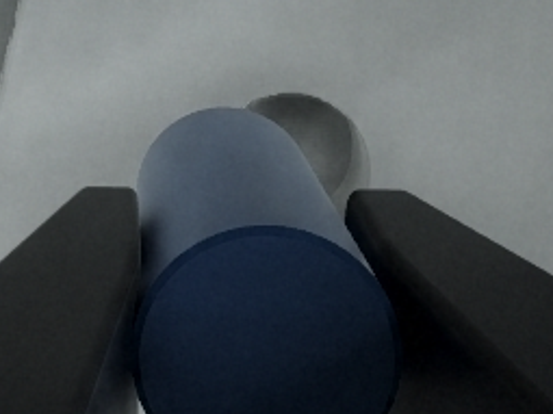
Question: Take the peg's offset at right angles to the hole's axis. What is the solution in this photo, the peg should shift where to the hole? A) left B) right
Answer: B
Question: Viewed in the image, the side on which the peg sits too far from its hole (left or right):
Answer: Left
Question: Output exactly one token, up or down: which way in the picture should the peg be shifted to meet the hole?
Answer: down
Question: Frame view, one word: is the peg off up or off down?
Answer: up
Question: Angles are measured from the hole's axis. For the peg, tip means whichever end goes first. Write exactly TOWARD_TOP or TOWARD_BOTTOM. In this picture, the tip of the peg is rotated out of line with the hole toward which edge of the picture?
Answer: TOWARD_BOTTOM
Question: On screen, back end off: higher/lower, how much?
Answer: Higher, 2°
